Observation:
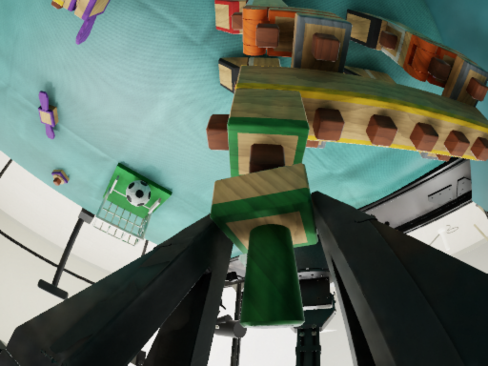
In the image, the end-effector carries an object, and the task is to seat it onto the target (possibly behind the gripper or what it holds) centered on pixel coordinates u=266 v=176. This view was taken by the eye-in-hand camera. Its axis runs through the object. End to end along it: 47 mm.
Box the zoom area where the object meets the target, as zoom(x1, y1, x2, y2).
zoom(170, 100, 380, 310)
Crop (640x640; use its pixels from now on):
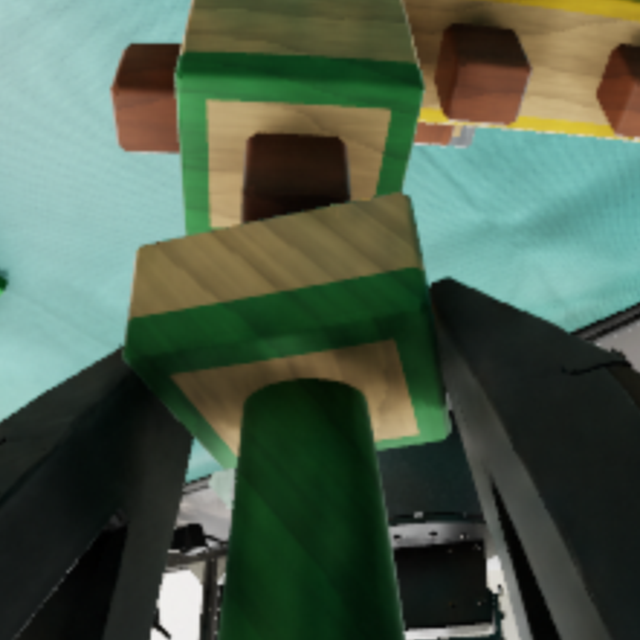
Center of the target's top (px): (294, 233)

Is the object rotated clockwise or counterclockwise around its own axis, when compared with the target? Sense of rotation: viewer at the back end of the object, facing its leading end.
Counterclockwise

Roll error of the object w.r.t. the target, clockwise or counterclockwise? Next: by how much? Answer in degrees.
Counterclockwise, 18.4°
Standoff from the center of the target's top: 6.4 mm

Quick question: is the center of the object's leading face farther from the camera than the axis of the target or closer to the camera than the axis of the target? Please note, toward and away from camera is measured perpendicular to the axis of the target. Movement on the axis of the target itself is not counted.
Farther

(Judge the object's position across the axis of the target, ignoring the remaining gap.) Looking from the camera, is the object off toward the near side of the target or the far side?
Far side
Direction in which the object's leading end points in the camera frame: [0.02, -0.78, 0.63]
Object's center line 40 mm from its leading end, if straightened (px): (294, 620)
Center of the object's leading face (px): (300, 294)
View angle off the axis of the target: 47.3°

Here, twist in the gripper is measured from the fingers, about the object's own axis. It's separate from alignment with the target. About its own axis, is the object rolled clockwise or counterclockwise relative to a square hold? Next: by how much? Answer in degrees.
Counterclockwise, 1.3°

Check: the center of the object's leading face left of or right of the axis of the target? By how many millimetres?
Right, 0.9 mm

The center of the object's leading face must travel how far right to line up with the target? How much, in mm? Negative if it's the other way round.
-0.9

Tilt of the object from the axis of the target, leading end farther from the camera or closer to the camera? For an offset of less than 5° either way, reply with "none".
none

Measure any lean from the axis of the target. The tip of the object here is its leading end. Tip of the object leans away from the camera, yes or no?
No
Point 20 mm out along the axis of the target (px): (292, 369)

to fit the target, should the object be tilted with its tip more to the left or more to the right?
right

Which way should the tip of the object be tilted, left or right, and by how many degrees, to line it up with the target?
Right, 2.4 degrees
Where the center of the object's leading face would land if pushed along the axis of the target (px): (300, 255)
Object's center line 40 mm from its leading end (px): (311, 623)

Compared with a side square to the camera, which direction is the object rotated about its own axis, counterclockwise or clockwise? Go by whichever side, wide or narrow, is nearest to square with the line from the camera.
Counterclockwise
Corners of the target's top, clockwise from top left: (244, 194), (349, 199), (338, 267), (243, 263)
